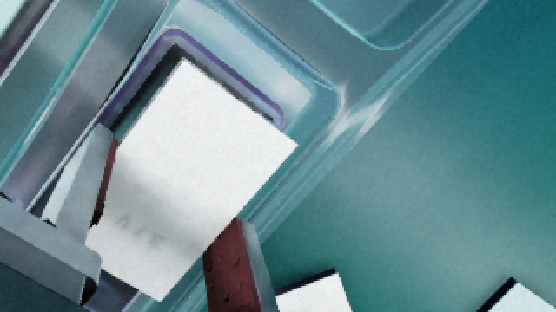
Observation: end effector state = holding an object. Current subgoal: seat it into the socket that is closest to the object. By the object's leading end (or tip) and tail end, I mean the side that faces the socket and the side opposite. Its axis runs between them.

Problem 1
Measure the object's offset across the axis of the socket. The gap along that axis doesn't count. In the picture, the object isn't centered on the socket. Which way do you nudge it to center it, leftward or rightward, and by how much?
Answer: Leftward, 1.2 mm
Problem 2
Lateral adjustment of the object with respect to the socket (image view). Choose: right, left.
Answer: Left
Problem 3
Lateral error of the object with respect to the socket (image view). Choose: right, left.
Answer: Right
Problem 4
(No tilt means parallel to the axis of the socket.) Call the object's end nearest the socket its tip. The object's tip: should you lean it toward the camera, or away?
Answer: away
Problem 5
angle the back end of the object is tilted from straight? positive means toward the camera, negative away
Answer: -3°
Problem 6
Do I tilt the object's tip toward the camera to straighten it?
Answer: No.
